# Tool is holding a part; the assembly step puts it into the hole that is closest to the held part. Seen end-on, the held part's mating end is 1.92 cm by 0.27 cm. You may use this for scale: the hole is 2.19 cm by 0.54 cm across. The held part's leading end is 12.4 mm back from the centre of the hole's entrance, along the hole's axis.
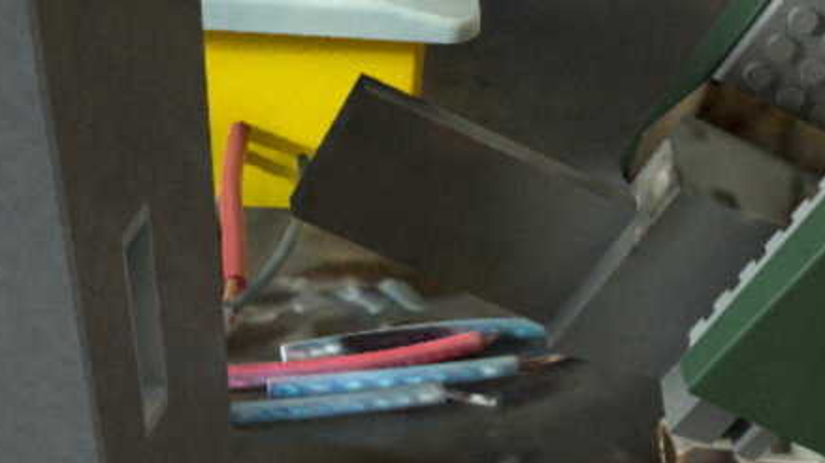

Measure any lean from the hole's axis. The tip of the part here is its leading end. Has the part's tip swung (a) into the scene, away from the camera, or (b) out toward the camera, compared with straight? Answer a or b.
b
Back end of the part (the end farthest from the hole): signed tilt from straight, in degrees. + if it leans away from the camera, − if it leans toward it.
25°
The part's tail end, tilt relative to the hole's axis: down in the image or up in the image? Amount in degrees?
Down, 10°
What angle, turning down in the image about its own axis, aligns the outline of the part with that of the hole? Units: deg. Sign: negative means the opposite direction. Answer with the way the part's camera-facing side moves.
-5
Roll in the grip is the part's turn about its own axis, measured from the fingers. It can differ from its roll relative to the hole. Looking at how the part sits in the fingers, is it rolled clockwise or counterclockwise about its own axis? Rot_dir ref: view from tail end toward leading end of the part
Counterclockwise
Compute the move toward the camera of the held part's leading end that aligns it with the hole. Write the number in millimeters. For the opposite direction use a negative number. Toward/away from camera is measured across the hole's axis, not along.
4.5
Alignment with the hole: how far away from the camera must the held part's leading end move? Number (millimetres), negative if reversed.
-4.5
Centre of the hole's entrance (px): (147, 325)
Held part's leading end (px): (322, 145)
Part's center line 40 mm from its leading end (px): (664, 286)
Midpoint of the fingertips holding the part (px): (744, 284)
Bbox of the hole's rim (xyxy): [124, 221, 165, 421]
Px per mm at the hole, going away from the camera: 3.7
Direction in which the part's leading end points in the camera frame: [-0.83, -0.31, -0.46]
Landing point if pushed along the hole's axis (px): (196, 121)
